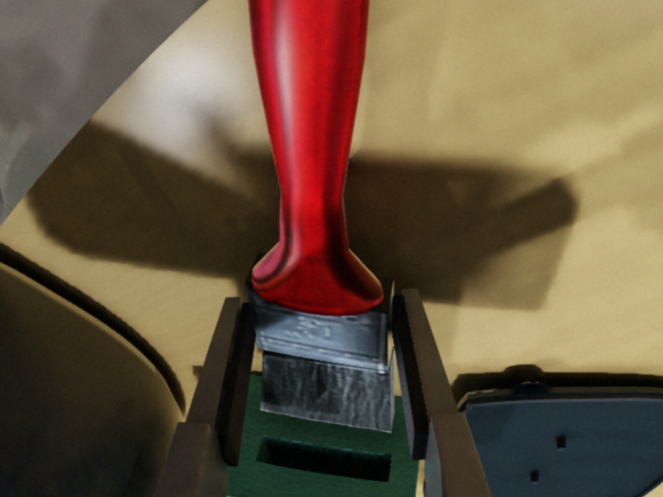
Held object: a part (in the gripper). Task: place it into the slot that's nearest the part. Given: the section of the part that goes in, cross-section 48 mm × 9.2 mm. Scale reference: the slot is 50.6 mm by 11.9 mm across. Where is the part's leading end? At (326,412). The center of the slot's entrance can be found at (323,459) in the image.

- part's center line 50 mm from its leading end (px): (320,333)

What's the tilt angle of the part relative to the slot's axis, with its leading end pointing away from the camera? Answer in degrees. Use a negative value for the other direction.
0
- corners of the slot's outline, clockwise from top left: (262,434), (392,454), (388,482), (255,461)

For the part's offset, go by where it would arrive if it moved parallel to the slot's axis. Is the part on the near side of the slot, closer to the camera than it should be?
No
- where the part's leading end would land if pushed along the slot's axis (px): (328,432)
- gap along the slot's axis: 18.1 mm
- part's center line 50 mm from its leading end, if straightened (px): (320,332)

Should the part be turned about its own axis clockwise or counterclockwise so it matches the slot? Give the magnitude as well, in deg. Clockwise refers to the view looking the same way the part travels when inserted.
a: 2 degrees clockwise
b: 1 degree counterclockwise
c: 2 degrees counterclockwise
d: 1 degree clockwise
c

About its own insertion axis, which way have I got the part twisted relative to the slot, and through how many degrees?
Clockwise, through 2 degrees.

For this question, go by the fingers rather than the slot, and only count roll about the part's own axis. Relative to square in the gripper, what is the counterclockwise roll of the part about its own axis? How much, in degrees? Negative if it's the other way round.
-13
